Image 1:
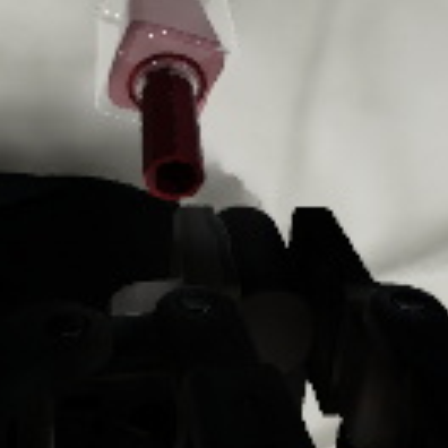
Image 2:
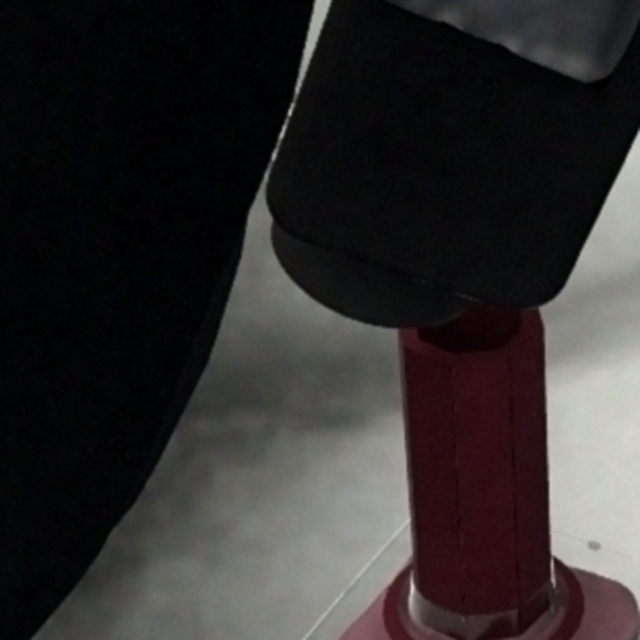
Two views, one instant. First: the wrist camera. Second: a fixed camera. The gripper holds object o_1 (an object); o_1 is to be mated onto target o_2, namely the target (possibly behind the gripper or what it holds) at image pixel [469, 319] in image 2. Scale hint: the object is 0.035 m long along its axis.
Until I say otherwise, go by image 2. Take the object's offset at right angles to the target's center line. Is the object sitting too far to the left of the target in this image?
Yes

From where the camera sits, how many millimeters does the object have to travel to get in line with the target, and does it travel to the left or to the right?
7.3 mm, to the right

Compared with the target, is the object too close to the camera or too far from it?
Too close

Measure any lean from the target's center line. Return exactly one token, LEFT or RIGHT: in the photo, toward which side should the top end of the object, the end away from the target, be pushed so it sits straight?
LEFT

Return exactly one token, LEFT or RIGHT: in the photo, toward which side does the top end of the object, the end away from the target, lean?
RIGHT

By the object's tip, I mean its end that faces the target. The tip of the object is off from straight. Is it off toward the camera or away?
away

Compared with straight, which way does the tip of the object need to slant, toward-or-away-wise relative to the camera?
Toward the camera

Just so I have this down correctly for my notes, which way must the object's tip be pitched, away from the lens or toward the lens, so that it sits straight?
Toward
